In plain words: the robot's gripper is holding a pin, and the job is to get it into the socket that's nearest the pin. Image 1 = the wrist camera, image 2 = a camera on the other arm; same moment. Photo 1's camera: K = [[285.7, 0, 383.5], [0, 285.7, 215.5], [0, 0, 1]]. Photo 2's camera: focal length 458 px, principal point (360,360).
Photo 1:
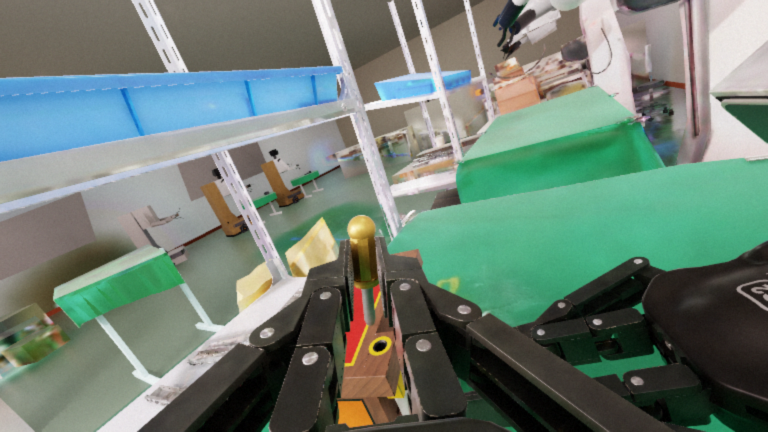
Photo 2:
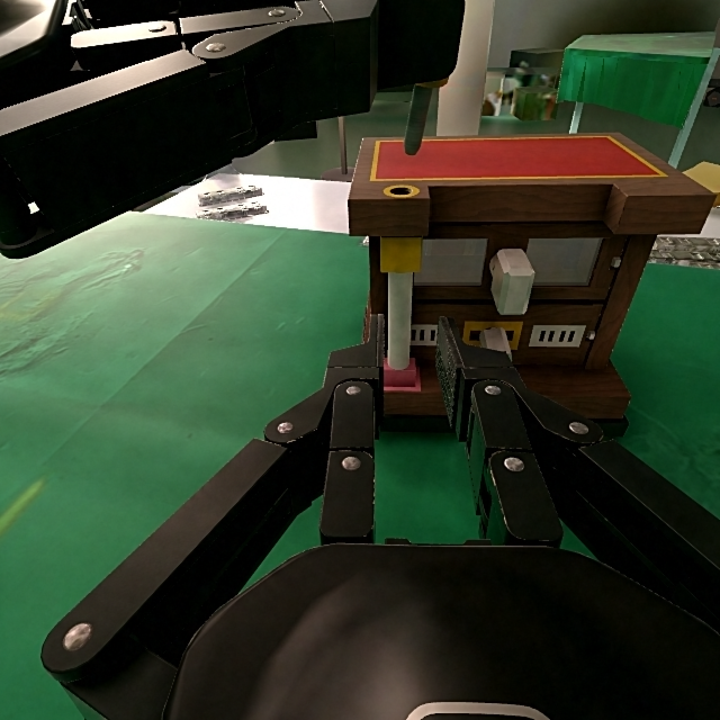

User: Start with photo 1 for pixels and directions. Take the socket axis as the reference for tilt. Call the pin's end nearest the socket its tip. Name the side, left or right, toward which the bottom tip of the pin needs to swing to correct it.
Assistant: right

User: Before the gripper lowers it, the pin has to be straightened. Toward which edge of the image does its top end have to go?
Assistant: Left

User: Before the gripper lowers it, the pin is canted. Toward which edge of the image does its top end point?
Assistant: Right

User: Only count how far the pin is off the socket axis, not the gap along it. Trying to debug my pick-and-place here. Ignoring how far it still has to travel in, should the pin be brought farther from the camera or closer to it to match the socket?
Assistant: Closer

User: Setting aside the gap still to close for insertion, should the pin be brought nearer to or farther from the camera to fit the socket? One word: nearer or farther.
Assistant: nearer

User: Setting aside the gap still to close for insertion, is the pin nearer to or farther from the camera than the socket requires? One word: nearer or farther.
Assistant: farther
